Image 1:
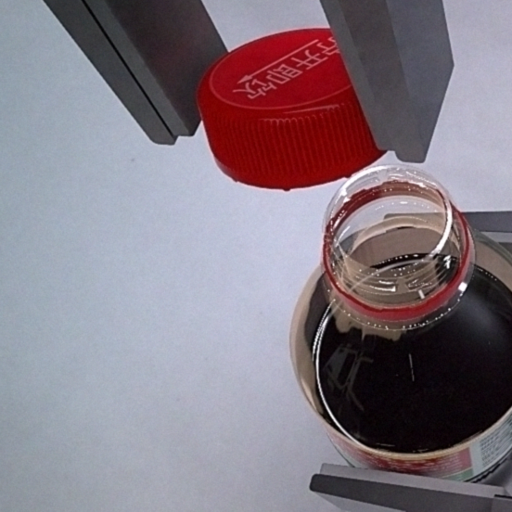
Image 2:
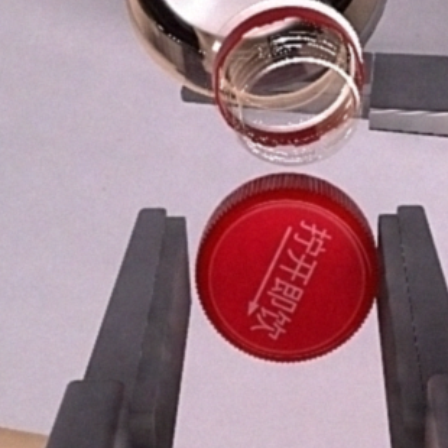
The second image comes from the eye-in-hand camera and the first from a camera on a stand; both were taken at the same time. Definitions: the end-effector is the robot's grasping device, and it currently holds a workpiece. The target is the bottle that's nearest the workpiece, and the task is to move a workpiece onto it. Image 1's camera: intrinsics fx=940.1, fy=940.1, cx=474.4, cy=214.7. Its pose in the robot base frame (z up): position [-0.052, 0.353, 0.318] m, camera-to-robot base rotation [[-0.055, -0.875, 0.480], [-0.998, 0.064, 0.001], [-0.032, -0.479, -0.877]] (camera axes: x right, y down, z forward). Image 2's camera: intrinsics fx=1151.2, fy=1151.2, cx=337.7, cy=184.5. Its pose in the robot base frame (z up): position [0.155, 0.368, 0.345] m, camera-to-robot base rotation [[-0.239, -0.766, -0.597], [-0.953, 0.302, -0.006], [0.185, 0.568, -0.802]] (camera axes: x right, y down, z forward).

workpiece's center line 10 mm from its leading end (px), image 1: (295, 81)
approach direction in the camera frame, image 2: [-0.19, -0.57, 0.80]
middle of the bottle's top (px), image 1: (389, 218)
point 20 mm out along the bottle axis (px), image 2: (316, 171)
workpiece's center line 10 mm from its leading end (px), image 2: (287, 274)
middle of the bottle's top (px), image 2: (298, 113)
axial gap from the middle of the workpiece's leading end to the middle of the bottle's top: 36 mm
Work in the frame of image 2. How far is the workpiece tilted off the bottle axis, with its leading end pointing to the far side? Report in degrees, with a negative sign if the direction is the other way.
24.5
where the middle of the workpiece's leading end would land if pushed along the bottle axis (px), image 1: (343, 239)
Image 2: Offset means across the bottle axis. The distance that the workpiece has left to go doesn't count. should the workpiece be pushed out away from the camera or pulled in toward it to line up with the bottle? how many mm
pulled in toward the camera, 5 mm
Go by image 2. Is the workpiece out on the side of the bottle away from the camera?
Yes
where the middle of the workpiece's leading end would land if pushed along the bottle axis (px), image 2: (260, 144)
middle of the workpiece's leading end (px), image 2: (288, 257)
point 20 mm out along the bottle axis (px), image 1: (376, 163)
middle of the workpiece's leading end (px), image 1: (308, 137)
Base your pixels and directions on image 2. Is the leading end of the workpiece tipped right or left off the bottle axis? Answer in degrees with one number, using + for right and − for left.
3.7
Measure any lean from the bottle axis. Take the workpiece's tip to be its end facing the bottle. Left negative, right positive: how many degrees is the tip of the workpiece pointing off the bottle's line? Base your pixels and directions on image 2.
3.7°
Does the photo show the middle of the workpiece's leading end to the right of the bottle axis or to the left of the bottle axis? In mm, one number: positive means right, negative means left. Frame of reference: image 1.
-10
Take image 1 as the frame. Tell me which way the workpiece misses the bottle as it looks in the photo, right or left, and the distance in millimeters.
Left, 10 millimeters
